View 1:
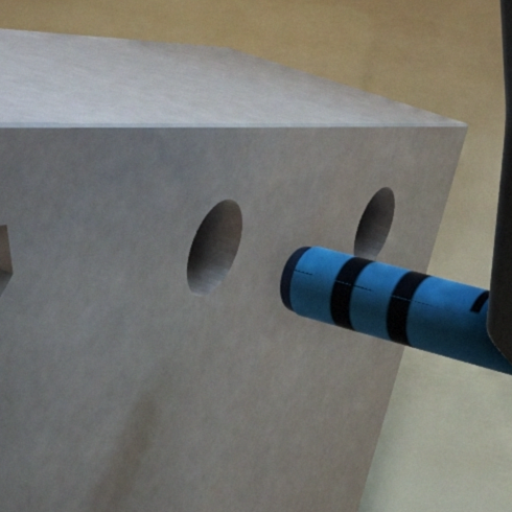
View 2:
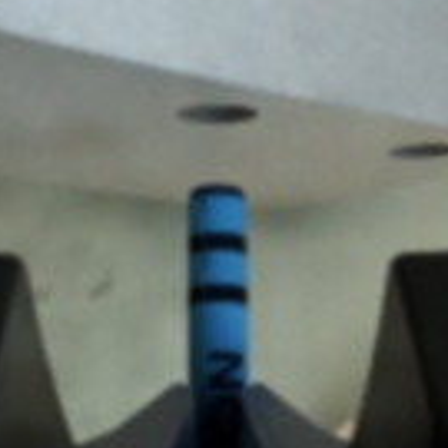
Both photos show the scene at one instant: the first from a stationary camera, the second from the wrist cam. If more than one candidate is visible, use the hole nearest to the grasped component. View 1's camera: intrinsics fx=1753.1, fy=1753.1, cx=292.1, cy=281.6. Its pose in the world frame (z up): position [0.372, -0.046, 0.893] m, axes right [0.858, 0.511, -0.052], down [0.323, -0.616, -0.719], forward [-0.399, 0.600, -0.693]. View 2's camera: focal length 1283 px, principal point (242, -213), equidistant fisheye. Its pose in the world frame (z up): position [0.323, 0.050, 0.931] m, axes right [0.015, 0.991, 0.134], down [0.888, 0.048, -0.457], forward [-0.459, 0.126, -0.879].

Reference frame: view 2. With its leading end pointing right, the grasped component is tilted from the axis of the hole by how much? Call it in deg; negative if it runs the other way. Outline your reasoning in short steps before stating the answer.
Leading end at (217, 191)
30 mm back along its center line: (218, 409)
If it were straight, that would be at (219, 411)
The difference has a component of 0.6 px left
At about 7.81 px/mm, that's 0.6 / 7.81 = 0.1 mm
Its back end leans asin(0.1 / 30) = 0° that way
Answer: 0

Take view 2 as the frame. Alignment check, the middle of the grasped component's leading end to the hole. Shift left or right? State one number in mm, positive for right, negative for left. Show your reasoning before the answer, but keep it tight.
Leading end at (217, 191), hole at (217, 114)
Gap along the axis ≈ 10.8 mm
Pushed straight in, it lands at (216, 114)
Its miss has a component of 0.7 px left
Scale that way ≈ 7.3 px/mm
Offset = 0.7 / 7.3 = 0.1 mm
Answer: 0.1

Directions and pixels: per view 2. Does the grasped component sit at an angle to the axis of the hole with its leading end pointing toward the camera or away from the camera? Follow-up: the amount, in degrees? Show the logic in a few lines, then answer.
If it were straight, the grasped component would be seen about 81° from end-on
It's seen about 72° from end-on
Its back end leans 81 - 72 = 9° toward the camera, so its leading end points away from the camera
Answer: 9 degrees away

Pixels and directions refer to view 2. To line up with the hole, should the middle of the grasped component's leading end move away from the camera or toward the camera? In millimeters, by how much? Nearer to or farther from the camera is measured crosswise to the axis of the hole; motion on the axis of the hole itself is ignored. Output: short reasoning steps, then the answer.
View 2: leading end at (217, 191), hole at (217, 114)
View 1: leading end at (296, 277), hole at (215, 248)
Let g be the gap along the axis, d the offset away from view 2's camera, and s the offset to the right in view 2
s ≈ -0.1 mm
In view 2 it looks 10.5 mm out along the axis: 0.98 g + 0.22 d = 10.5
In view 1 it looks -0.1 mm across the axis (down is positive): 0.56 d - 0.83 s = -0.1
Solving: g = 10.8 mm, d = -0.3 mm
Answer: 0.3 mm away
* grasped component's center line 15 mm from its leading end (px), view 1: (413, 309)
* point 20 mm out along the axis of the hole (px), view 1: (369, 305)
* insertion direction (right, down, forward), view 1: [-0.86, -0.32, 0.40]
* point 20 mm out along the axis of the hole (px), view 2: (218, 258)
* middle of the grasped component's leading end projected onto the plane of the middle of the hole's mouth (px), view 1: (214, 247)
